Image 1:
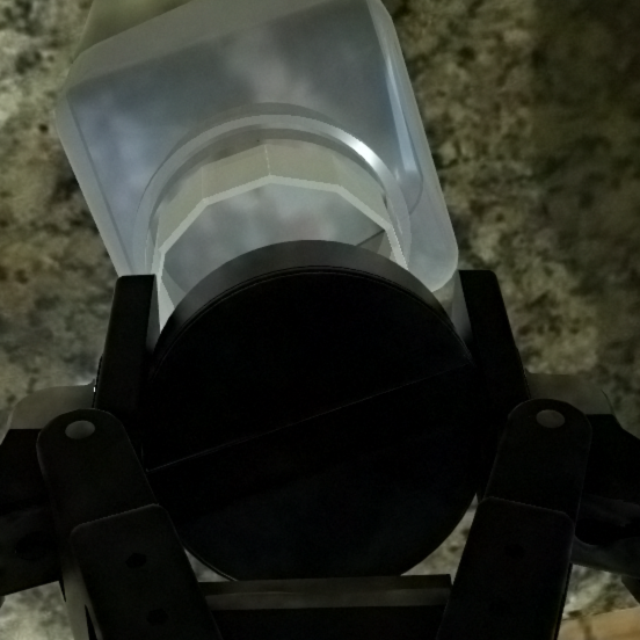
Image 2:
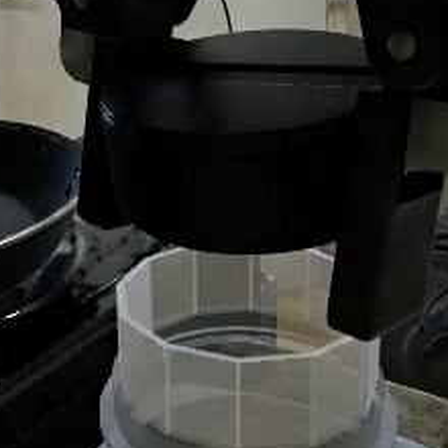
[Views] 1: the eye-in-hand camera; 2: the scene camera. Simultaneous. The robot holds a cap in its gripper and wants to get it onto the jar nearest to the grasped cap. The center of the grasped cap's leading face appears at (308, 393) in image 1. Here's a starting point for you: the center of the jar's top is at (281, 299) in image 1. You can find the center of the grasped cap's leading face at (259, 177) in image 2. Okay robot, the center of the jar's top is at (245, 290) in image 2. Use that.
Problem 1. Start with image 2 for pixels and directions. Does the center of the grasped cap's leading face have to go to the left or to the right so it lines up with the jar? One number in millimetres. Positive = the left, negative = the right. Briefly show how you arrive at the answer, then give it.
Leading end at (259, 177), jar at (245, 290)
Gap along the axis ≈ 18.6 mm
Pushed straight on, it lands at (258, 270)
Its miss has a component of 12.6 px to the right
Scale that way ≈ 5.48 px/mm
Offset = 12.6 / 5.48 = 2.3 mm
Answer: 2.3

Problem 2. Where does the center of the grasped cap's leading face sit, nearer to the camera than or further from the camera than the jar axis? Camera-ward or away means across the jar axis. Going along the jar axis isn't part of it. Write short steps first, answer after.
Image 2: leading end at (259, 177), jar at (245, 290)
Image 1: leading end at (308, 393), jar at (281, 299)
Let g be the gap along the axis, d the offset away from image 2's camera, and s the offset to the right in image 2
s ≈ 2.3 mm
In image 2 it looks 20.3 mm out along the axis: 0.89 g + 0.45 d = 20.3
In image 1 it looks 16.0 mm out along the axis: 0.46 g + 0.77 d + 0.44 s = 16.0
Solving: g = 18.6 mm, d = 8.4 mm
Answer: Further

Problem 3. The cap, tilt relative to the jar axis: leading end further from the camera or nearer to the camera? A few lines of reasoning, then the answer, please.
Leading end at (259, 177)
20 mm back along its center line: (250, 75)
If it were straight, that would be at (259, 70)
The difference has a component of 3.3 px nearer to the camera
At about 1.09 px/mm, that's 3.3 / 1.09 = 3.0 mm
Its back end leans asin(3.0 / 20) = 9° that way, so its leading end points further from the camera
Answer: Further

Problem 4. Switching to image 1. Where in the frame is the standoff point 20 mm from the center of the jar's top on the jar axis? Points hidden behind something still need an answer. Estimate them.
(290, 355)

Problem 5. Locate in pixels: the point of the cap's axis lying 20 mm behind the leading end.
(316, 443)

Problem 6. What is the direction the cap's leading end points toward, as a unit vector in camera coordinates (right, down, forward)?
[-0.09, -0.23, 0.97]

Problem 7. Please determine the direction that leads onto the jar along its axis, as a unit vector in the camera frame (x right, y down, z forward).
[-0.11, -0.40, 0.91]

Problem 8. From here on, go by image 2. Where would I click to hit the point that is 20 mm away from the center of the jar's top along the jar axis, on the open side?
(246, 184)

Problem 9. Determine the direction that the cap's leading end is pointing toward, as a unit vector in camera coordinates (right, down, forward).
[0.12, 0.92, 0.36]

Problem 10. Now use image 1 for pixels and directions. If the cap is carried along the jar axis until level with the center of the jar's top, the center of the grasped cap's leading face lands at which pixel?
(299, 338)
